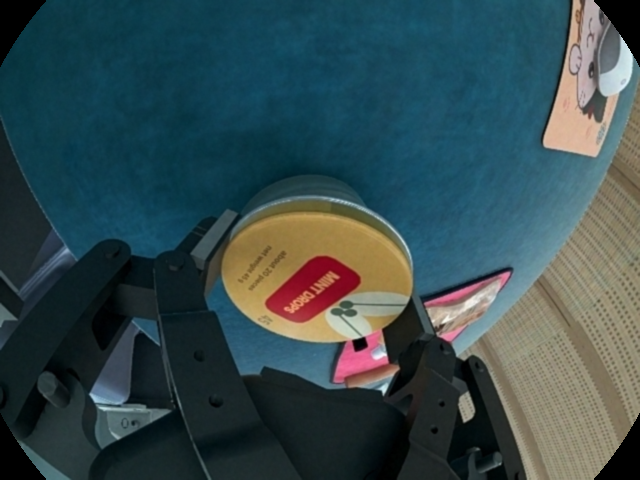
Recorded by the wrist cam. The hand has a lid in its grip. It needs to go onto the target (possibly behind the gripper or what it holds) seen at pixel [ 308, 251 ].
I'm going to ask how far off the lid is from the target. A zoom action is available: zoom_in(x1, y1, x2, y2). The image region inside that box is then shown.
zoom_in(150, 40, 470, 360)
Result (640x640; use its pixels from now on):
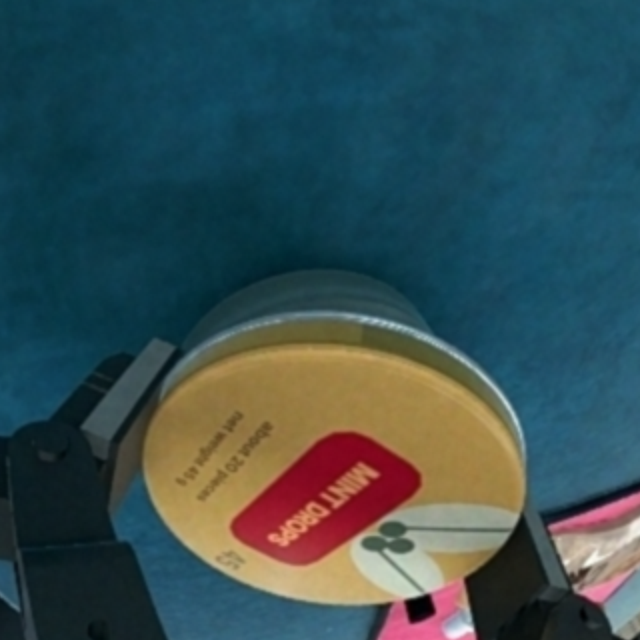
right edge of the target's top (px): (451, 379)
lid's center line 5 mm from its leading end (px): (330, 498)
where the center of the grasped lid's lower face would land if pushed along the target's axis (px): (304, 392)

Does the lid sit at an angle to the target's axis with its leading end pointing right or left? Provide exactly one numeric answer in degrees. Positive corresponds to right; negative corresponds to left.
18

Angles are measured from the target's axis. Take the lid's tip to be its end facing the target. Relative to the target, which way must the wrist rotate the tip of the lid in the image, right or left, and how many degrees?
Left, 18 degrees

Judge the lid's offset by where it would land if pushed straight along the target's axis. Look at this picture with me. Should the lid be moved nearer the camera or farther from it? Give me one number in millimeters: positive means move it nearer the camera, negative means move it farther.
-12 mm

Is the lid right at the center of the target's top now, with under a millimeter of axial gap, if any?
no

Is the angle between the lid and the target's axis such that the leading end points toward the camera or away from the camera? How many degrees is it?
10 degrees away

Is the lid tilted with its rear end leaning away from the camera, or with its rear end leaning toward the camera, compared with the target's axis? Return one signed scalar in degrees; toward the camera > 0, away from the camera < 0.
10
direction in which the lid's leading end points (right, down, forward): [0.08, -0.62, 0.78]
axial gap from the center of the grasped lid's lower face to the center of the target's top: 27 mm
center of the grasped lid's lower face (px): (332, 480)
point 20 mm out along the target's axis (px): (336, 484)

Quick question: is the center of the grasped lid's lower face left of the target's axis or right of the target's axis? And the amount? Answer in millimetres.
0 mm
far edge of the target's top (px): (340, 497)
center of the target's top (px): (316, 422)
